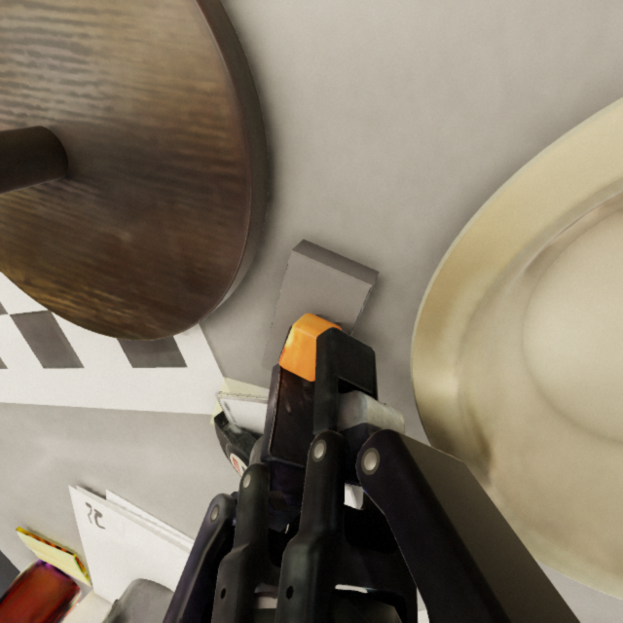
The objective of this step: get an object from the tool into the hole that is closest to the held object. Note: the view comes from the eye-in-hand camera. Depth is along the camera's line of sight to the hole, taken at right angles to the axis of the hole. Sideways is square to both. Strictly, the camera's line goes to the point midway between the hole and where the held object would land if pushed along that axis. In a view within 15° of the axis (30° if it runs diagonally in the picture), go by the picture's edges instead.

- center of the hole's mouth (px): (303, 351)
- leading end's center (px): (317, 339)
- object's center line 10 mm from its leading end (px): (304, 350)
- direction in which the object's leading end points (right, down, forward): [0.45, -0.35, 0.82]
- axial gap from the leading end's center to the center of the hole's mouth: 2.5 mm
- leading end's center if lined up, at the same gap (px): (301, 355)
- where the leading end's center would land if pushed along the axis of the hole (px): (319, 336)
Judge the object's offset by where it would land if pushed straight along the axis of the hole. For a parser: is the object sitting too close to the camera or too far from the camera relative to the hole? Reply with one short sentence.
It is too close to the camera.
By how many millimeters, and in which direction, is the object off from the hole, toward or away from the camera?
11.2 mm toward the camera
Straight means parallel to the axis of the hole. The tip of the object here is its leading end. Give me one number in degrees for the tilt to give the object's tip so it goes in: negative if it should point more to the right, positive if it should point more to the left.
+8.7°
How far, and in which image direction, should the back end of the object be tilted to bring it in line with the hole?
8.7° to the right
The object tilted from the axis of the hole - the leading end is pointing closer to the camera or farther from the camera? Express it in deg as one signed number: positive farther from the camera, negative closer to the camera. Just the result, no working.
+4.1
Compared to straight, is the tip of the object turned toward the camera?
No
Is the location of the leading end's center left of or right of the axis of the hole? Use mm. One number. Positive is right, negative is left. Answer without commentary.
+1.8
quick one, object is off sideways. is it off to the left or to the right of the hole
to the right
